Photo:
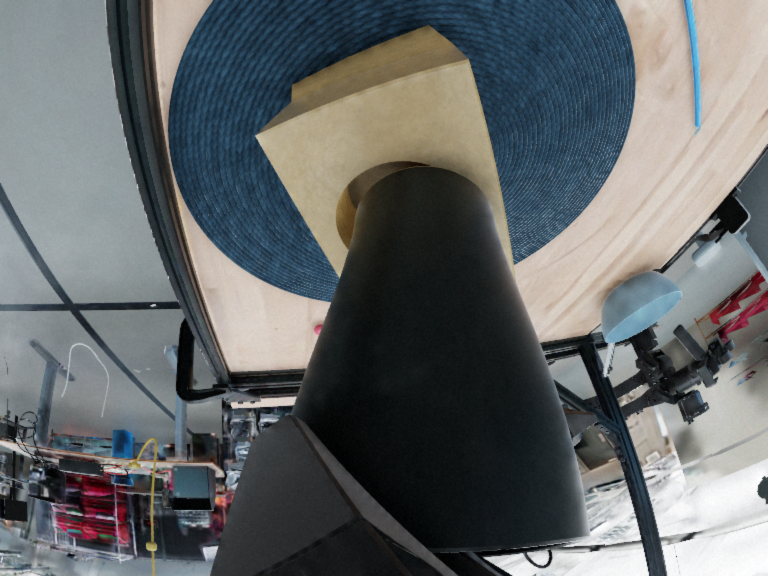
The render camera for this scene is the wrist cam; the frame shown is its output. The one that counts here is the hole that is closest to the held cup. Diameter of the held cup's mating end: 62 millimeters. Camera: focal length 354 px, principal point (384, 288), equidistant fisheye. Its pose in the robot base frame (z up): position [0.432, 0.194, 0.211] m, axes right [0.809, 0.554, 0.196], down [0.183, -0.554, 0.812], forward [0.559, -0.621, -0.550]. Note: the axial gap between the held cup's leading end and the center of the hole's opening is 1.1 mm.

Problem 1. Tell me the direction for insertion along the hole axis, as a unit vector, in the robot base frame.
[0.32, 0.00, -0.95]
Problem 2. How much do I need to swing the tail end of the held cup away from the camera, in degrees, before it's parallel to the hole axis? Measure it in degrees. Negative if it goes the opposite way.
-0.2
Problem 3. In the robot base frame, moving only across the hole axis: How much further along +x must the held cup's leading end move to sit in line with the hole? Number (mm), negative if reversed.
-6.6
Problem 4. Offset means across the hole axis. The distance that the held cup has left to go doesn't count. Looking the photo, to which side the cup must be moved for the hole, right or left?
Left
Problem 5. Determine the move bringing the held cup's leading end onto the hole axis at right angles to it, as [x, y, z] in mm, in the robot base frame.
[-6.6, -5.7, -2.3]
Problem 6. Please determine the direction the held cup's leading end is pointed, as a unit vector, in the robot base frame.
[0.32, 0.00, -0.95]
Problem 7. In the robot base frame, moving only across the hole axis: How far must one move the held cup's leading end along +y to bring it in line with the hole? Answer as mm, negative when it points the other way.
-5.7
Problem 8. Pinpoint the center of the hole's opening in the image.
(404, 224)
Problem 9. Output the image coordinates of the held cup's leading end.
(424, 225)
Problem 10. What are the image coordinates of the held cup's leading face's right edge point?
(490, 227)
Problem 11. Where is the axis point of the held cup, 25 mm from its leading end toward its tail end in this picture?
(425, 261)
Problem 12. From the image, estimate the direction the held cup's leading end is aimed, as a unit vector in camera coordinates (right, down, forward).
[0.07, -0.71, 0.70]
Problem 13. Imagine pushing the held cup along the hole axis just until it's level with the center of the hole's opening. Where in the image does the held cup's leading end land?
(424, 223)
